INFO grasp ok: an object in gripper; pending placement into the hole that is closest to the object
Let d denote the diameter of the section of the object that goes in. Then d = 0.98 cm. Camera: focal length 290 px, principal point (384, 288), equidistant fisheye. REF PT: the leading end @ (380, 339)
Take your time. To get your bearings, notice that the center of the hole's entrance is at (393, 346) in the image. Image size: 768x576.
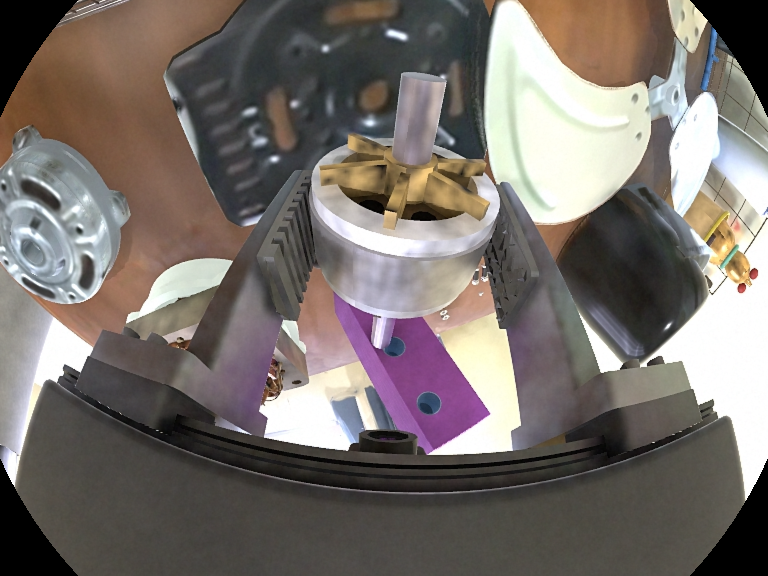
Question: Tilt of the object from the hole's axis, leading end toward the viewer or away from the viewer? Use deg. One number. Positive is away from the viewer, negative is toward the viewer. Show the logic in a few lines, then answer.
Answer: If it were straight, the object would be seen about 31° from end-on
It's seen about 27° from end-on
Its rear end leans 31 - 27 = 4° toward the viewer, so its leading end points away from the viewer
=> 4

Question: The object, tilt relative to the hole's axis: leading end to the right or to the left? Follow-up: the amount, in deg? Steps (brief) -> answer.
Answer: Leading end at (380, 339)
50 mm back along its center line: (391, 278)
If it were straight, that would be at (391, 271)
The difference has a component of 1.5 px to the right
At about 2.69 px/mm, that's 1.5 / 2.69 = 0.6 mm
Its rear end leans asin(0.6 / 50) = 1° that way, so its leading end points to the left
=> 1° left

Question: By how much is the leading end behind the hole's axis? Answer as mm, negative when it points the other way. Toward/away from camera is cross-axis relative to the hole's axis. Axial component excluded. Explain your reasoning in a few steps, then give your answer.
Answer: Leading end at (380, 339), hole at (393, 346)
Gap along the axis ≈ 9.2 mm
Pushed straight in, it lands at (379, 348)
Its miss has a component of 4.7 px toward the viewer
Scale that way ≈ 1.6 px/mm
Offset = 4.7 / 1.6 = 2.9 mm
=> -2.9

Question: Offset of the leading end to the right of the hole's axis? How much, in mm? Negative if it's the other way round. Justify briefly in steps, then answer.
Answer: Leading end at (380, 339), hole at (393, 346)
Gap along the axis ≈ 9.2 mm
Pushed straight in, it lands at (379, 348)
Its miss has a component of 13.7 px to the left
Scale that way ≈ 1.86 px/mm
Offset = 13.7 / 1.86 = 7.4 mm
=> -7.4
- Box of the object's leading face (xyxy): [371, 331, 390, 348]
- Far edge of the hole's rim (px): (395, 337)
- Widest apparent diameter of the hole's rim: 22 px
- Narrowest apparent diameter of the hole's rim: 18 px
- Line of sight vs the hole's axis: 30°
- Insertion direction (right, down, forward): [-0.09, 0.66, 0.75]
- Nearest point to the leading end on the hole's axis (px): (395, 337)
